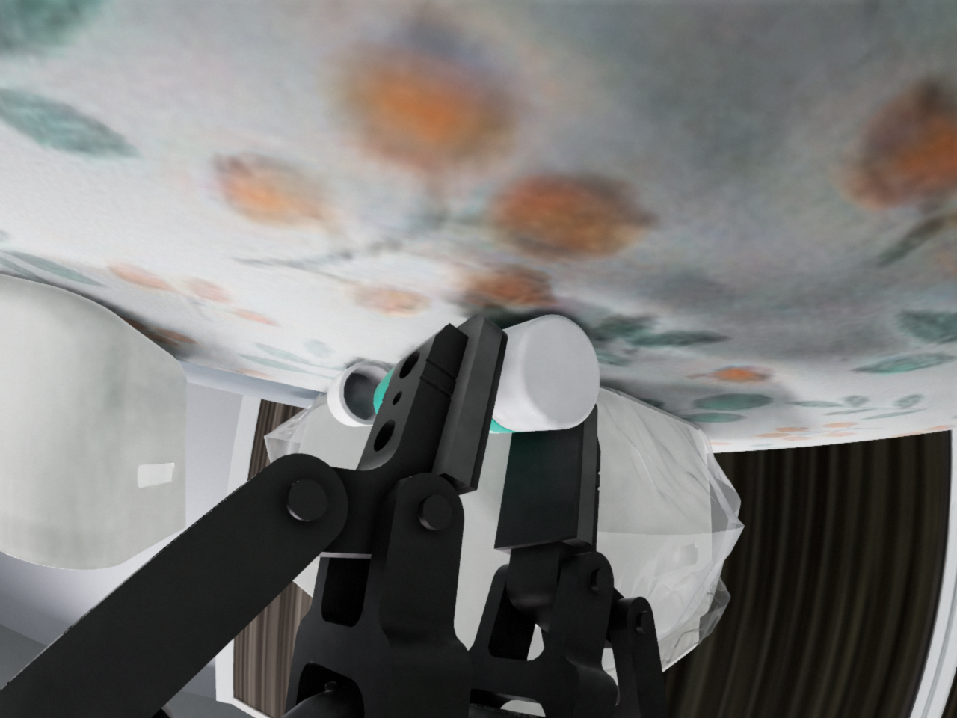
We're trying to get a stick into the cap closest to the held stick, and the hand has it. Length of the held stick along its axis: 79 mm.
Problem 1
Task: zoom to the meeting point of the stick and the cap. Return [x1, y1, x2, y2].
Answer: [320, 310, 470, 460]
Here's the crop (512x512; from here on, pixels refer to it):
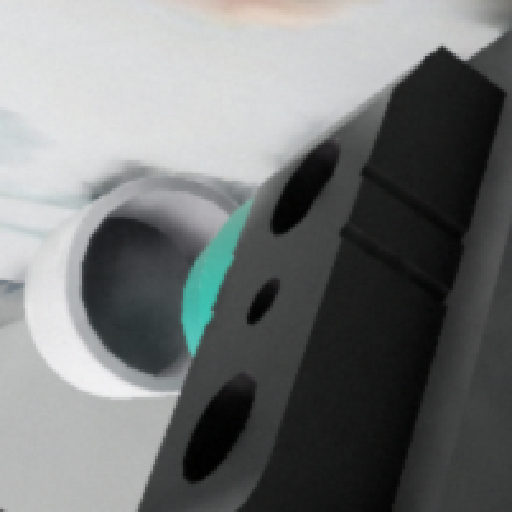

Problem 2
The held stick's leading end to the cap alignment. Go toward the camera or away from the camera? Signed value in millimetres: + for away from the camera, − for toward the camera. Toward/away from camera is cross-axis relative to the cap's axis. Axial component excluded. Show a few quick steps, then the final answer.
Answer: Leading end at (269, 314), cap at (171, 283)
Gap along the axis ≈ 14.4 mm
Pushed straight in, it lands at (225, 323)
Its miss has a component of 42.1 px away from the camera
Scale that way ≈ 8.6 px/mm
Offset = 42.1 / 8.6 = 4.9 mm
Final answer: -4.9

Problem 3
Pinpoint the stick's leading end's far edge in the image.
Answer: (349, 292)

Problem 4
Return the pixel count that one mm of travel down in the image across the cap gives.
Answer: 9.1

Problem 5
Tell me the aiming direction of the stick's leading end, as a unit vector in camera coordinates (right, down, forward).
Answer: [-0.57, 0.16, 0.81]
